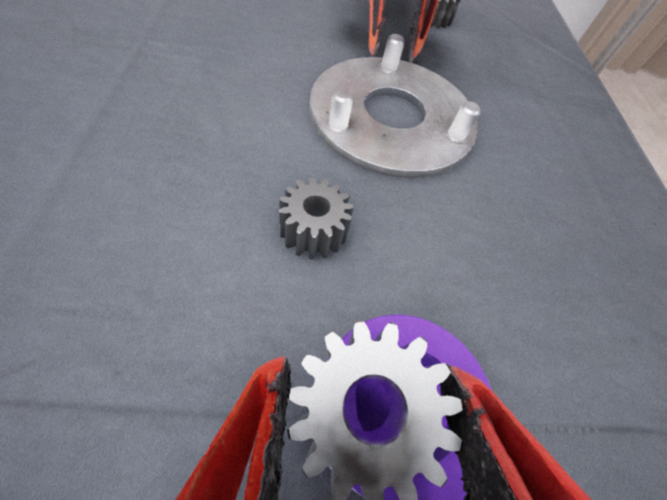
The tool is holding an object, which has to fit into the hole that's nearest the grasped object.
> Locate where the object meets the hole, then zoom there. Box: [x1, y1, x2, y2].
[110, 120, 490, 500]
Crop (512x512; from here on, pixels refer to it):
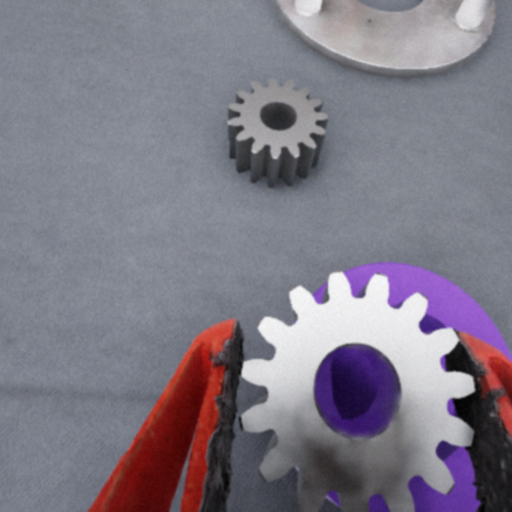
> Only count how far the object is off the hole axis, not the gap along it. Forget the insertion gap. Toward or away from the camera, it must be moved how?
Away from the camera
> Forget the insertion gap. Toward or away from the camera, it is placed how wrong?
Too much toward the camera
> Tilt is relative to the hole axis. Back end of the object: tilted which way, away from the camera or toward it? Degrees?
Toward the camera, 9°
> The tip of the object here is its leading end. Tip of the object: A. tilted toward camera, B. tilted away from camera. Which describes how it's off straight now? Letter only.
B
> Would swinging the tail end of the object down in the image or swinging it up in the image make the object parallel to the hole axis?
Up
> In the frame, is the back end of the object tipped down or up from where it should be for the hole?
down
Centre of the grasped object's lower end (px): [344, 382]
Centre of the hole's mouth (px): [404, 380]
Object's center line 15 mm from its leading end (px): [351, 386]
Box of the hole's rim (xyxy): [330, 304, 476, 467]
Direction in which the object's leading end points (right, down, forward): [0.00, 0.38, 0.93]
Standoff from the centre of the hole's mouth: 26.3 mm
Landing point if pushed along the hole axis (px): [325, 392]
